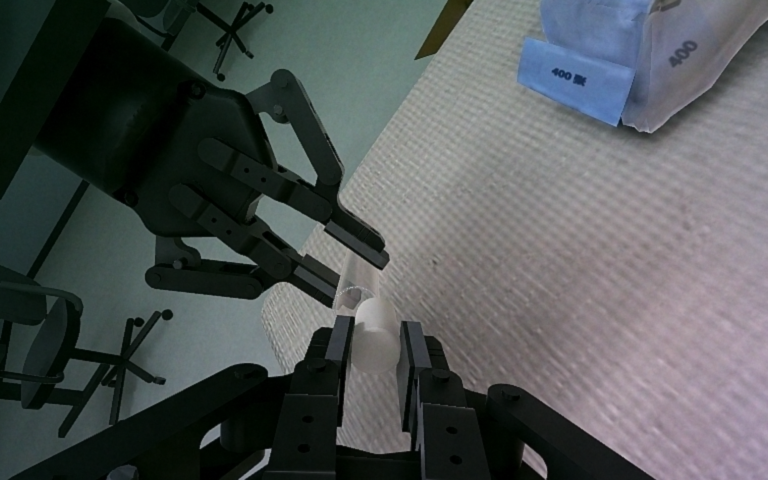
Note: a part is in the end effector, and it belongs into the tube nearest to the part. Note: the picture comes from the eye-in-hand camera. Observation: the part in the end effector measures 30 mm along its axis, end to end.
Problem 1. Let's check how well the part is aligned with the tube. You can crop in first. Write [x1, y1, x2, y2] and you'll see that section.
[320, 260, 450, 390]
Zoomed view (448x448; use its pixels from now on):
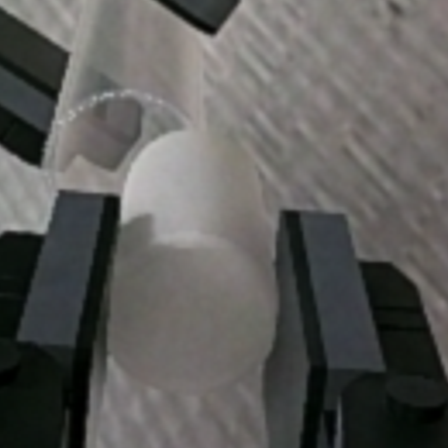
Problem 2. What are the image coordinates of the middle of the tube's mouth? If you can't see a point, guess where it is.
[125, 169]
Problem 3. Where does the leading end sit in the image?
[193, 186]
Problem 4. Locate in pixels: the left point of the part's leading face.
[126, 182]
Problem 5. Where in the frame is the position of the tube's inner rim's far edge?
[122, 237]
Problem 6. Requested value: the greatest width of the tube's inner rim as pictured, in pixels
144 px
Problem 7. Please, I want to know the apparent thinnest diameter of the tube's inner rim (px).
135 px
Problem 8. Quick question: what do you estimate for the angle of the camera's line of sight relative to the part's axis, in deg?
27°
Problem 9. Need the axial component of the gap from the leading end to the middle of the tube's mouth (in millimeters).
1.2 mm
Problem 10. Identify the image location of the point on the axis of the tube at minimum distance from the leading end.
[125, 172]
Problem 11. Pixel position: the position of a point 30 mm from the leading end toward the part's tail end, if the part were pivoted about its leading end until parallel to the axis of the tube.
[194, 289]
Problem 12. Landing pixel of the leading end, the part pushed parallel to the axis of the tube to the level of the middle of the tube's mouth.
[193, 182]
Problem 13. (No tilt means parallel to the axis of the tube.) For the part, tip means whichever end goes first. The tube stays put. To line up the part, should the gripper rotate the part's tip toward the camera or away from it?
Rotate the tip 7° away from the camera.
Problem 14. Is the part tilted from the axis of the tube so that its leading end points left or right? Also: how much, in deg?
right, 1°
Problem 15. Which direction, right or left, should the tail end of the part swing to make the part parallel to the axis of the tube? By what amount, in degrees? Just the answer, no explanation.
right, 1°
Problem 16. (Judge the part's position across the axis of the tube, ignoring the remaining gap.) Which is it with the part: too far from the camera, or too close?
Too far from the camera, 1.4 mm.
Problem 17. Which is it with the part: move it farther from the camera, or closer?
Move it closer to the camera, 1.4 mm.
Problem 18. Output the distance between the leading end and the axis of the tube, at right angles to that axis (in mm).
8.5 mm
